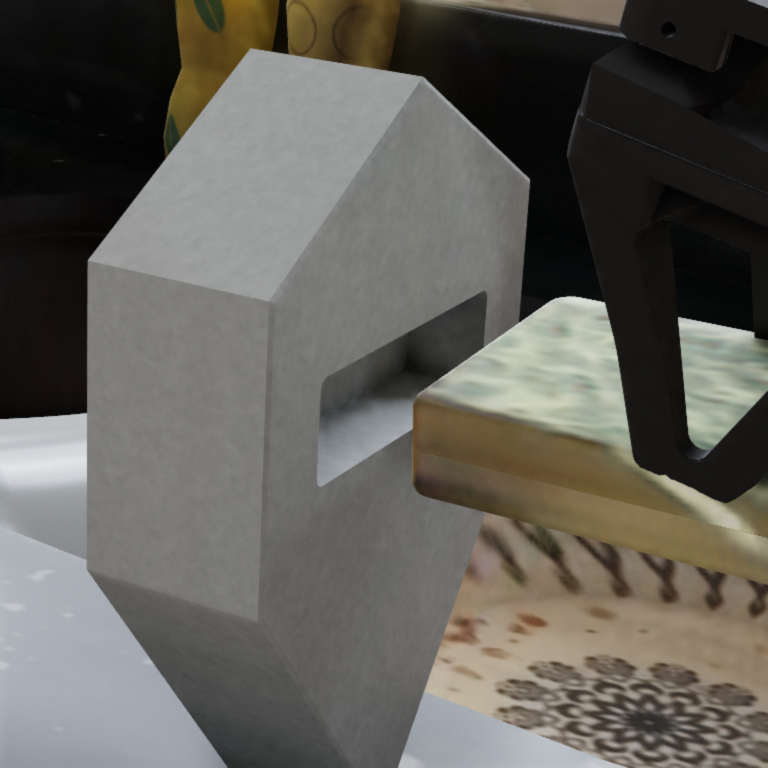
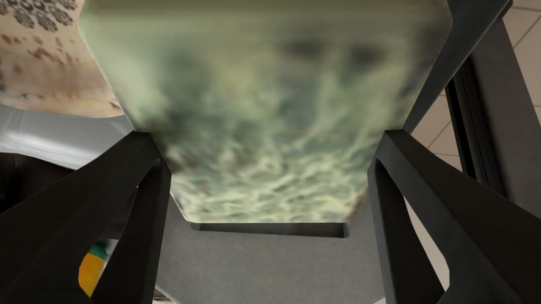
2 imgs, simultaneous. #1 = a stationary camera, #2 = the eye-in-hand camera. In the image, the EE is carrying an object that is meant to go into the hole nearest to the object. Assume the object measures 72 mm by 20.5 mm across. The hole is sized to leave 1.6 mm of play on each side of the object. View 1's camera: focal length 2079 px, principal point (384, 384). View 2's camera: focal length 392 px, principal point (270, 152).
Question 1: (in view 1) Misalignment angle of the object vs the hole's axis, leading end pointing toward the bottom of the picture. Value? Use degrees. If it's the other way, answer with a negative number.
0

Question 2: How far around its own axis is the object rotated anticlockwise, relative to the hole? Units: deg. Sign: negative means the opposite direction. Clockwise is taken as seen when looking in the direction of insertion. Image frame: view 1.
3

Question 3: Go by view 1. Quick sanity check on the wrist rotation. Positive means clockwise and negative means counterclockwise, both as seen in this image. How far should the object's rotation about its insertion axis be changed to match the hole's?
3°

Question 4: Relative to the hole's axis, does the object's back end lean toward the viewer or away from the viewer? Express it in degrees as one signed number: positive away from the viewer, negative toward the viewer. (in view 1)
-1

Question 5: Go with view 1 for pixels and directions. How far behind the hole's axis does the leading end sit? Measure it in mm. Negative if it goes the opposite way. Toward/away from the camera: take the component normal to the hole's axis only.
-2.0
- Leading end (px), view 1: (484, 386)
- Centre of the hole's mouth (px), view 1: (407, 383)
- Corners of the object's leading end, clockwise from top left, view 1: (407, 397), (555, 293), (551, 377), (405, 489)
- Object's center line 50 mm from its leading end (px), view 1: (708, 437)
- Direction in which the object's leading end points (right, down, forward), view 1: [-0.87, -0.20, 0.45]
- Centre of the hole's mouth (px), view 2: (270, 210)
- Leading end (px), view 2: (270, 202)
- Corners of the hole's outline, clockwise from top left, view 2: (197, 184), (348, 191), (350, 238), (189, 230)
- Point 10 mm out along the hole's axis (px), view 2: (270, 202)
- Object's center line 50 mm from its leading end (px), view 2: (268, 142)
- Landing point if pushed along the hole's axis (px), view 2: (271, 217)
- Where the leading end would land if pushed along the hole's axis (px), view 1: (406, 368)

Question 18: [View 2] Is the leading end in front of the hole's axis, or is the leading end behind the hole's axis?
In front

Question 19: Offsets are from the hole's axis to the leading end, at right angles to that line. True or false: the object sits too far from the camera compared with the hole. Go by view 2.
False
